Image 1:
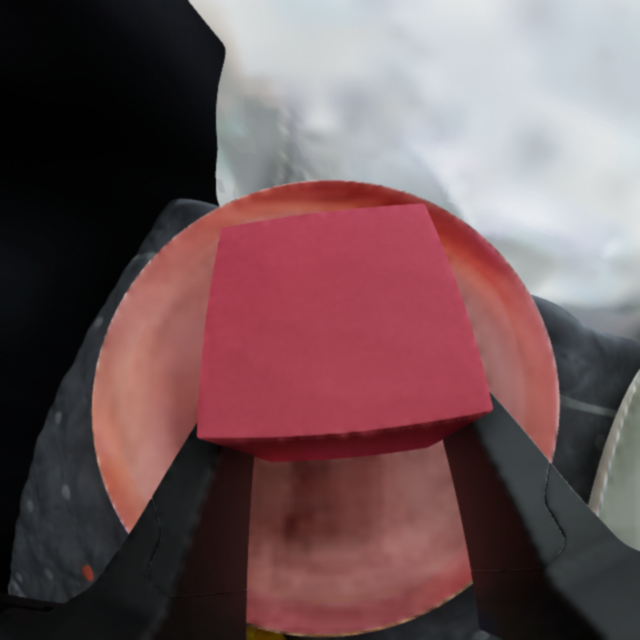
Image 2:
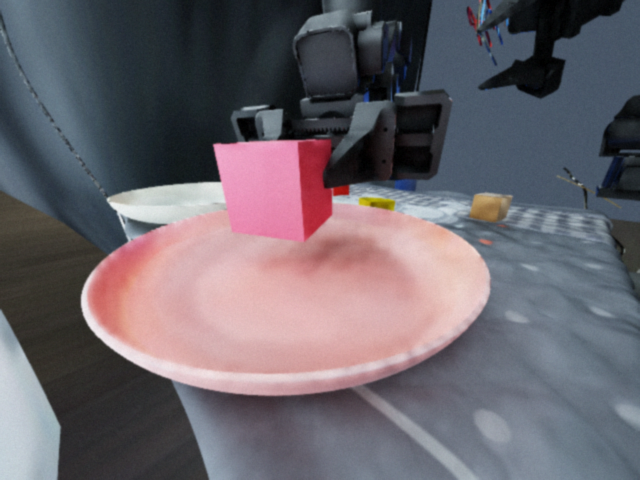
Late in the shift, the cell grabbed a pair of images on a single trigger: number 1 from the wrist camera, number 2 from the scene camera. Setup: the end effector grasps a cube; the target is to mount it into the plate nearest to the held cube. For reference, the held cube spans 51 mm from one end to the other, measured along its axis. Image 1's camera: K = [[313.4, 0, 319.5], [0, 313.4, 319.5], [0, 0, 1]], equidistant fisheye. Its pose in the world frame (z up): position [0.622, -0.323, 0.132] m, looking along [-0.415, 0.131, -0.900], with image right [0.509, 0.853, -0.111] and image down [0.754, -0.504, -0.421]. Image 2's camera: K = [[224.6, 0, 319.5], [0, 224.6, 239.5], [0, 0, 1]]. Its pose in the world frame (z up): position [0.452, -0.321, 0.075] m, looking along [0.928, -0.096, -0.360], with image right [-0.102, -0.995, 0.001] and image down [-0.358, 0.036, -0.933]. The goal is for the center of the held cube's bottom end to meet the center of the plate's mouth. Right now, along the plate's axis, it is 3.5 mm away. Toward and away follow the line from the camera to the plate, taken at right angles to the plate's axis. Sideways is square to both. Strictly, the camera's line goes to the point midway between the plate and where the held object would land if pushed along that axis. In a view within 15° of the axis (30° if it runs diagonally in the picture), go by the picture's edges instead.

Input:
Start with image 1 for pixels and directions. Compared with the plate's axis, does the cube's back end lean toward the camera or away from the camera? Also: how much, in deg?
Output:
3.8° away
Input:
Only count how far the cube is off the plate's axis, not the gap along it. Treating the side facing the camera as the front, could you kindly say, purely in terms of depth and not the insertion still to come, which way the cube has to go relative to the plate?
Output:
Toward the back
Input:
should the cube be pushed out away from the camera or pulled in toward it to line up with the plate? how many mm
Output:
pushed out away from the camera, 10.8 mm
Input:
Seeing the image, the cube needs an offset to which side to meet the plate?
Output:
The left
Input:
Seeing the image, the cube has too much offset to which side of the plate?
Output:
The right
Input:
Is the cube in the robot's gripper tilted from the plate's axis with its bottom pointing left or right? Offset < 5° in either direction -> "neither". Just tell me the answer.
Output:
neither
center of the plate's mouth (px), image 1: [302, 369]
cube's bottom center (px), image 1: [342, 383]
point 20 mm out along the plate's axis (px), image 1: [291, 350]
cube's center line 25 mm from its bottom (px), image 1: [338, 353]
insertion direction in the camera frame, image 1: [0.11, 0.42, 0.90]
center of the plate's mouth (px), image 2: [299, 233]
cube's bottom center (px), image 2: [286, 223]
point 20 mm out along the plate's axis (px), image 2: [298, 202]
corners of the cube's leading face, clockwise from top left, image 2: [231, 232], [273, 209], [332, 214], [304, 242]
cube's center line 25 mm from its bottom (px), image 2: [282, 185]
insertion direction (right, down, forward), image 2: [0.00, 0.93, 0.36]
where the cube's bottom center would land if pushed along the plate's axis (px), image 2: [286, 228]
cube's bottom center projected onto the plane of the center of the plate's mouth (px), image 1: [343, 385]
